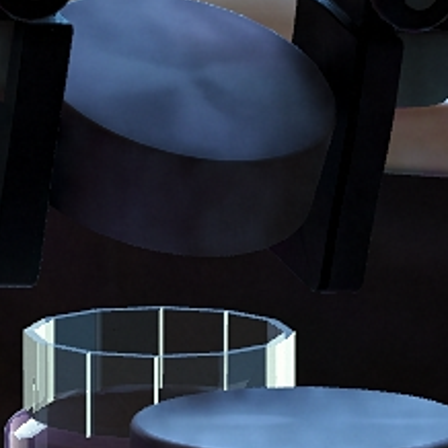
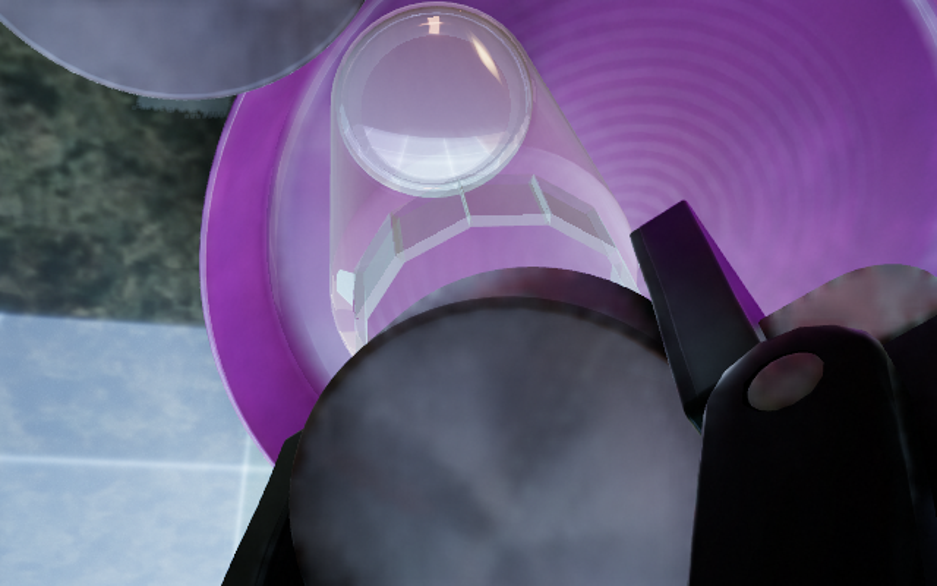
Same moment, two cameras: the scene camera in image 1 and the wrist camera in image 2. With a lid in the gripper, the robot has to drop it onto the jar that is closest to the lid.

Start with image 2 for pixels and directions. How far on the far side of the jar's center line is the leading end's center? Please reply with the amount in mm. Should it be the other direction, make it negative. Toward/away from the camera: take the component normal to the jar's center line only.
0.2
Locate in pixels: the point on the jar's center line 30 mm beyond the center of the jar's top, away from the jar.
(550, 519)
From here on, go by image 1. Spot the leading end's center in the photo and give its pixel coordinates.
(158, 166)
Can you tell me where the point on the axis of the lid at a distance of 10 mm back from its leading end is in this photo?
(175, 105)
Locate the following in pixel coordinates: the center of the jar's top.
(159, 331)
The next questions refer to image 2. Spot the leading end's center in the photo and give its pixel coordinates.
(537, 470)
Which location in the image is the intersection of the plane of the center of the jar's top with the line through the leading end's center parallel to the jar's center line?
(502, 346)
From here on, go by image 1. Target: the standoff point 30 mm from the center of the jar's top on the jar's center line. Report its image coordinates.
(159, 114)
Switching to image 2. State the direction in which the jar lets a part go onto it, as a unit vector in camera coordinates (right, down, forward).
[-0.13, -0.51, 0.85]
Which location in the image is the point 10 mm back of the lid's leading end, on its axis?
(523, 512)
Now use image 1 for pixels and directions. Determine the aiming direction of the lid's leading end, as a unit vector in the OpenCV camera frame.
[-0.21, 0.81, 0.55]
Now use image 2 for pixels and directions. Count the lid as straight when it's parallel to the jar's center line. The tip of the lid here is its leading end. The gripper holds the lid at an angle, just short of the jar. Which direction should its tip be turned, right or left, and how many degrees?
Left, 13 degrees
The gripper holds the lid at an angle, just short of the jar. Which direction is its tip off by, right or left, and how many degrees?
Right, 13 degrees
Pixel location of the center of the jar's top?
(501, 345)
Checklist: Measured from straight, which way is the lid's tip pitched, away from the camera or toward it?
The tip is pitched 23° away from the camera.
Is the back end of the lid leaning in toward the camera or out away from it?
toward
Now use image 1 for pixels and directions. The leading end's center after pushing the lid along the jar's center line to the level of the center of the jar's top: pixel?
(158, 331)
